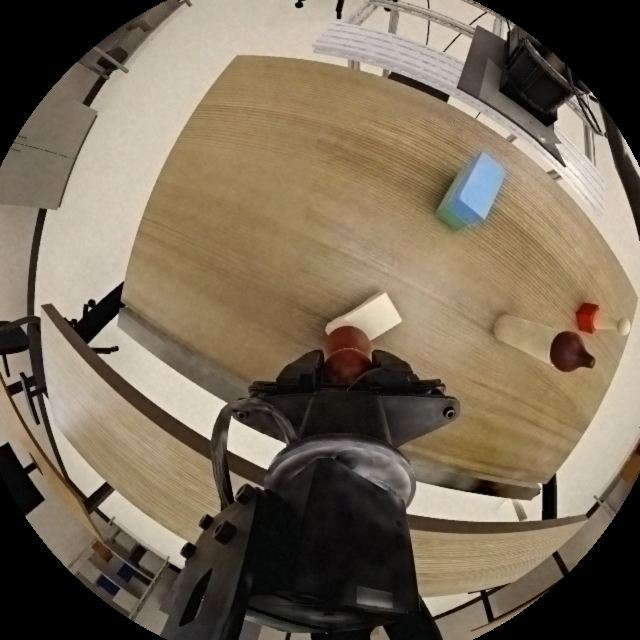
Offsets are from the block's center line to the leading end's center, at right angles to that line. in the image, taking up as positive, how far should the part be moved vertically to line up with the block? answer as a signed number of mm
+17.8 mm
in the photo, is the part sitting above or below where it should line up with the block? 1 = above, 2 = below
2
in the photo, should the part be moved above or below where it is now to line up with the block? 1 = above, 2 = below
1
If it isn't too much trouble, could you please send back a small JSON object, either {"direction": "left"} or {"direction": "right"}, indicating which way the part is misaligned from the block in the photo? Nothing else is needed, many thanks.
{"direction": "left"}
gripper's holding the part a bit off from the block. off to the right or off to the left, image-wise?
to the left
